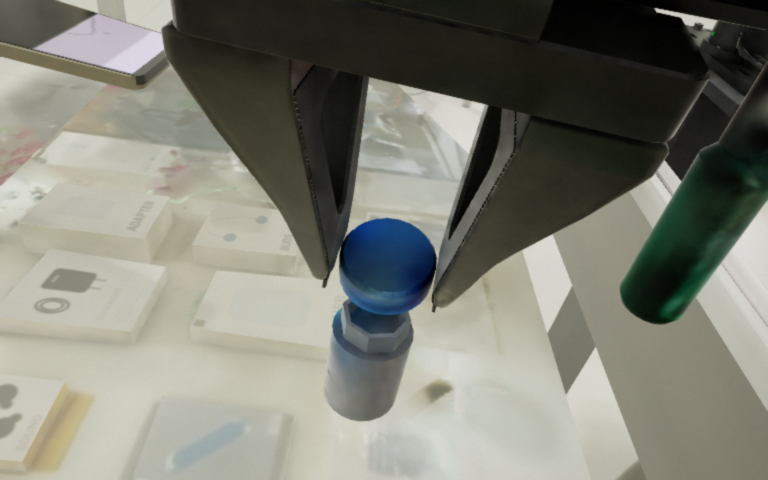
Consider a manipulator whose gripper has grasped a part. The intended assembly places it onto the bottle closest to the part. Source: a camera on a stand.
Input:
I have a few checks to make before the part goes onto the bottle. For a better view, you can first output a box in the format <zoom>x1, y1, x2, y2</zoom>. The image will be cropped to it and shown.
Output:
<zoom>300, 220, 460, 380</zoom>
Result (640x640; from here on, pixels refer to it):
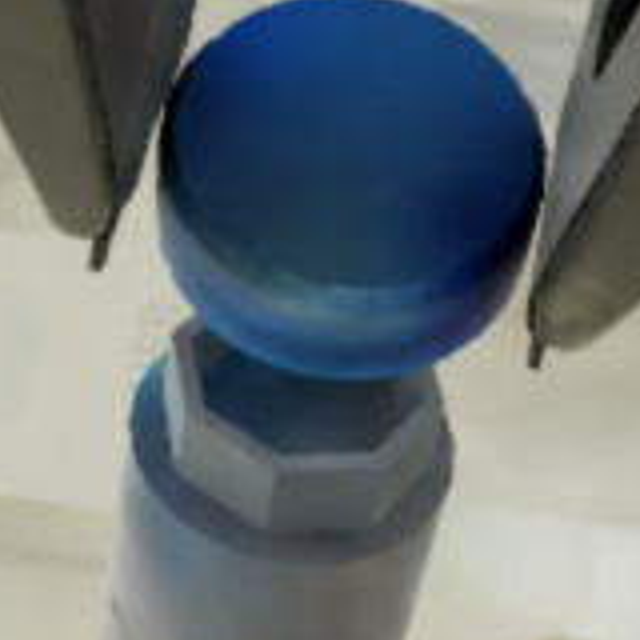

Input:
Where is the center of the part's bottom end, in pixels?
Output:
(343, 215)

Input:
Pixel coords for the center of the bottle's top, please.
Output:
(307, 367)

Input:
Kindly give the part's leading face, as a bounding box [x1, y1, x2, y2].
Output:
[155, 66, 528, 380]

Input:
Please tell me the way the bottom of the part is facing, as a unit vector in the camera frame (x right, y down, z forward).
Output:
[-0.08, 0.60, 0.80]

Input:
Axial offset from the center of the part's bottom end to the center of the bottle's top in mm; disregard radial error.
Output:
15.4 mm

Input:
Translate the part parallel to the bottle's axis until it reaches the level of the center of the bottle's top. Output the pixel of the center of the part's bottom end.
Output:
(309, 367)

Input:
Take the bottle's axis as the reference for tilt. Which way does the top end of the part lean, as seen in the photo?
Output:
Left

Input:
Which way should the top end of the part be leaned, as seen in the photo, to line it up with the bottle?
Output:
Right

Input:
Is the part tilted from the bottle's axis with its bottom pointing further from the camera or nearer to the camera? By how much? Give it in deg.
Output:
15° further

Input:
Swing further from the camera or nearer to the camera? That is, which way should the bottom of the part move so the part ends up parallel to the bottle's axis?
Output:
Nearer
